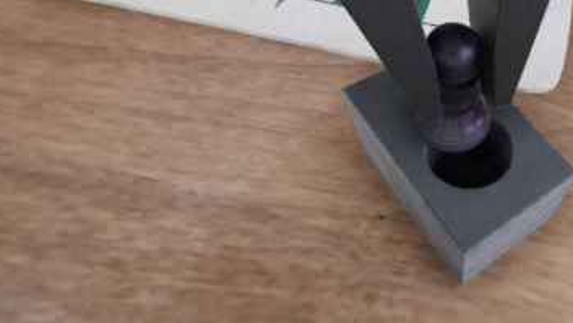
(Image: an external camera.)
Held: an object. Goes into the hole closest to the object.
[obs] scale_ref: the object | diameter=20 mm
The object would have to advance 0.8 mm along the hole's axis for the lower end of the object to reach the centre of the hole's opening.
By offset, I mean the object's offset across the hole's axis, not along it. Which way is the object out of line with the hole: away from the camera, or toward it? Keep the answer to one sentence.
It is out of line away from the camera.

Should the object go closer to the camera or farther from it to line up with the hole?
Closer

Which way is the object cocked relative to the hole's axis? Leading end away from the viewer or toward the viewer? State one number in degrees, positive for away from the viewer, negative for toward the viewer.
+3.0

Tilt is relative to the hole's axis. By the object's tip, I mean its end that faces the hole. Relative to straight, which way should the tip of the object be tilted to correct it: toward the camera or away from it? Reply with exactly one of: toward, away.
toward

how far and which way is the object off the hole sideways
5 mm left

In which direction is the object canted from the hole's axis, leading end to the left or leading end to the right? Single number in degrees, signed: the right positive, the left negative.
-0.4
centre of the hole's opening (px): (469, 148)
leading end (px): (453, 119)
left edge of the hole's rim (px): (424, 146)
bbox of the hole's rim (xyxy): [424, 112, 513, 188]
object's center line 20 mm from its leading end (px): (453, 70)
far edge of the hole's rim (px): (470, 112)
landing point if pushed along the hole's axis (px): (453, 121)
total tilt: 3.1 degrees
